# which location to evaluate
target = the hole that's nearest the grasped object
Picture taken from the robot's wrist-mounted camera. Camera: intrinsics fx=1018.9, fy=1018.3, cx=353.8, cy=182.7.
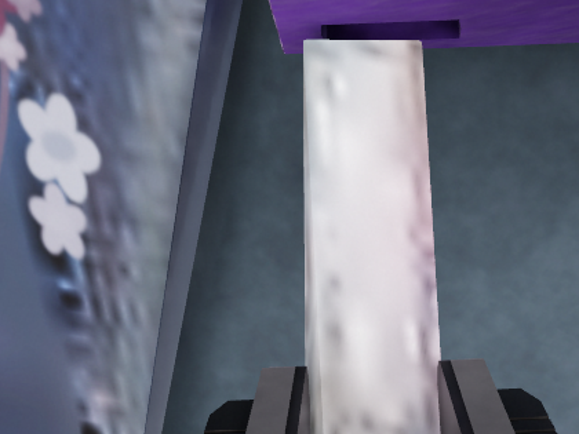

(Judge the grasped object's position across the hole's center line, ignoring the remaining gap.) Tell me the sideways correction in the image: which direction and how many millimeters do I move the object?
Right, 5 mm
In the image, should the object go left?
No
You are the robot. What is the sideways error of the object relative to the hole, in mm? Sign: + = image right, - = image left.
-5 mm
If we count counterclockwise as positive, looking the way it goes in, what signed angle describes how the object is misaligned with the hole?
-9°
